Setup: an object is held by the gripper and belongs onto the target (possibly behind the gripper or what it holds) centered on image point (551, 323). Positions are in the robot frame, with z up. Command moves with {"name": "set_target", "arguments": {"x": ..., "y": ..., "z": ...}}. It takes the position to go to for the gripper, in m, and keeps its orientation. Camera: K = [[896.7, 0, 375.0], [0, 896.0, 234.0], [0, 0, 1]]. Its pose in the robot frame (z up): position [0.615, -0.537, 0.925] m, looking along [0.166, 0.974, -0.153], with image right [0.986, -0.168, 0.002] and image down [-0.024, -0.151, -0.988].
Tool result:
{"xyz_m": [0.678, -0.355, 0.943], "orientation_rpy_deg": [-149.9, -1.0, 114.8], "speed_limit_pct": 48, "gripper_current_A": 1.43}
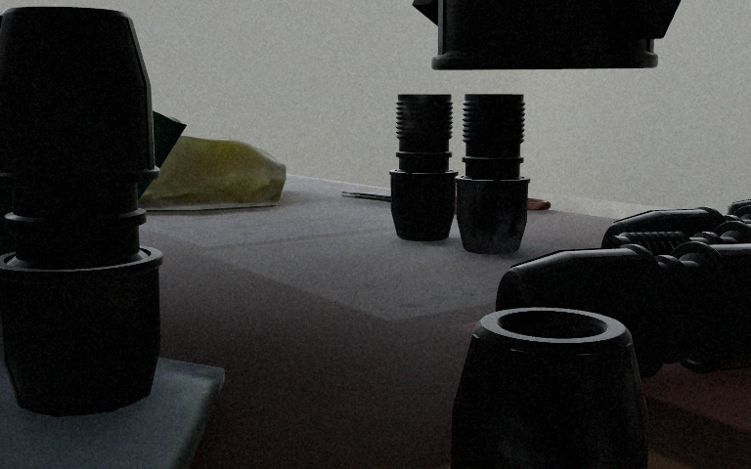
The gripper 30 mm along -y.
{"name": "set_target", "arguments": {"x": 0.678, "y": -0.385, "z": 0.943}}
